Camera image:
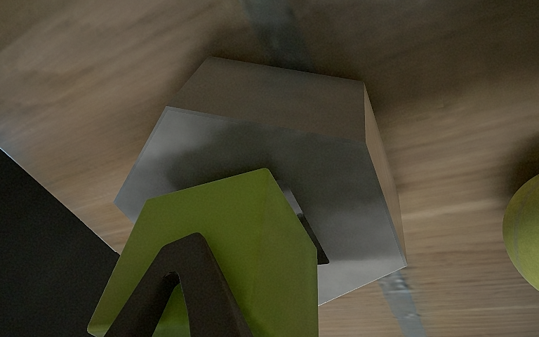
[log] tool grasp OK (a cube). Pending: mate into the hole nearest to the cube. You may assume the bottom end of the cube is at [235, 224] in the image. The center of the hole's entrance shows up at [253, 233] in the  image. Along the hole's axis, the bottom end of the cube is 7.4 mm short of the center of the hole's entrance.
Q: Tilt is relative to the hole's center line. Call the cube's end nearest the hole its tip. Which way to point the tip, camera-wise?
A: Away from the camera.
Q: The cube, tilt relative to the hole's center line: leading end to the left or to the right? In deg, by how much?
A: 7 degrees left
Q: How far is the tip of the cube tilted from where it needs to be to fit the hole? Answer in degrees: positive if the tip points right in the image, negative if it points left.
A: -7°
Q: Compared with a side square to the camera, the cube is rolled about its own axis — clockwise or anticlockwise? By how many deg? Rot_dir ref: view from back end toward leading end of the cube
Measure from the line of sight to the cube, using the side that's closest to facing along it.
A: 35 degrees anticlockwise
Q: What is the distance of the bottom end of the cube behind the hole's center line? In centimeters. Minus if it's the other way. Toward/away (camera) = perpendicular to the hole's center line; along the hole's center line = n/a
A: -1.23
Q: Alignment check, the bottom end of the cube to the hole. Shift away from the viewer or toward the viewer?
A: away
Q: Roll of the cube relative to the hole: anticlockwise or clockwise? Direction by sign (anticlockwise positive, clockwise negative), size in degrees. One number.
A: -1
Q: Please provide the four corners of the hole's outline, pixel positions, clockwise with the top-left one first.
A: [173, 202], [284, 178], [330, 263], [232, 272]
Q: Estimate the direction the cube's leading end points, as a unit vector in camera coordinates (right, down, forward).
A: [0.09, -0.69, 0.72]
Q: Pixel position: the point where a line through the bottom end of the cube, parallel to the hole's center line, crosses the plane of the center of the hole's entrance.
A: [240, 212]
